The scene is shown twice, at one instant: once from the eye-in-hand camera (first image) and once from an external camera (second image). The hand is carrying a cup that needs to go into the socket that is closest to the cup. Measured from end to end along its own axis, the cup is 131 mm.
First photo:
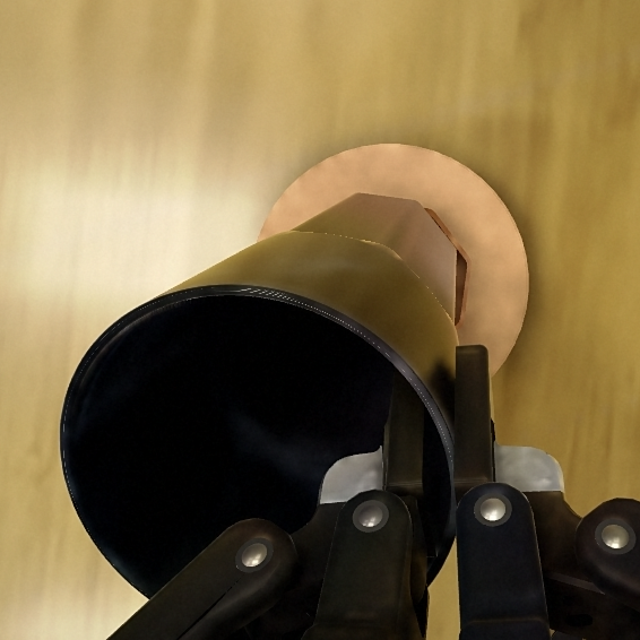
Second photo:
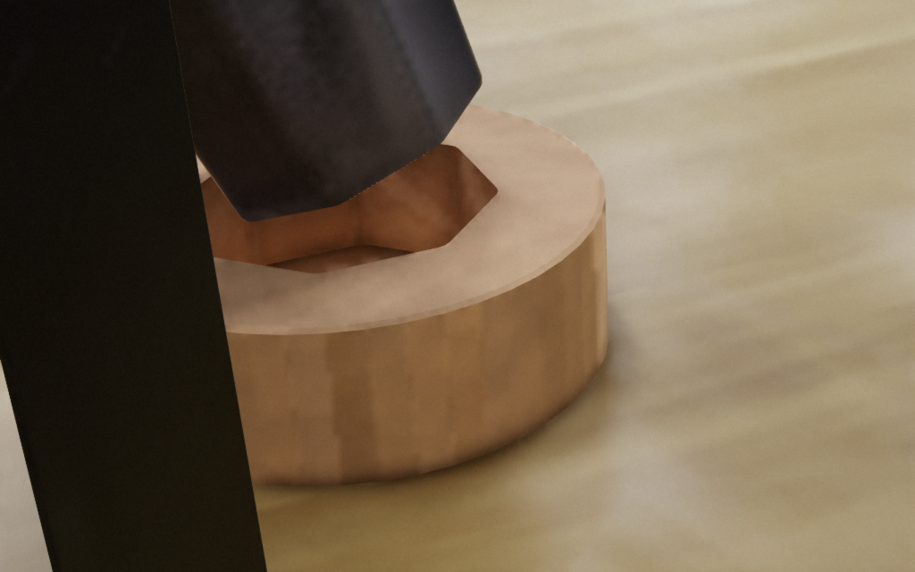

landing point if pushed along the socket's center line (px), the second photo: [356, 185]
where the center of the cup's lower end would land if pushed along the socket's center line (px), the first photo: [382, 267]
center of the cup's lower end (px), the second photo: [352, 139]
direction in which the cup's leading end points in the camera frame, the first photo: [0.14, -0.32, 0.94]
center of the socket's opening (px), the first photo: [389, 282]
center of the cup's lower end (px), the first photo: [380, 266]
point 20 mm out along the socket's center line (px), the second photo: [324, 95]
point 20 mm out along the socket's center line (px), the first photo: [387, 282]
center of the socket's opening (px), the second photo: [335, 197]

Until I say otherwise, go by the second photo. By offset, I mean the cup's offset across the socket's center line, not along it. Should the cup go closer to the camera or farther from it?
Closer

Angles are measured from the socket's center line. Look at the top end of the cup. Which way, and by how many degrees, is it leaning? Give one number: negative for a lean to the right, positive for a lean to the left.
+21°

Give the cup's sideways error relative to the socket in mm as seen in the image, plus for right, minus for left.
+4 mm

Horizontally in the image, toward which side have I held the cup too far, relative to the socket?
The right.
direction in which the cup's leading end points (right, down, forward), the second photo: [0.42, 0.79, 0.46]
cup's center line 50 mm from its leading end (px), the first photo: [348, 320]
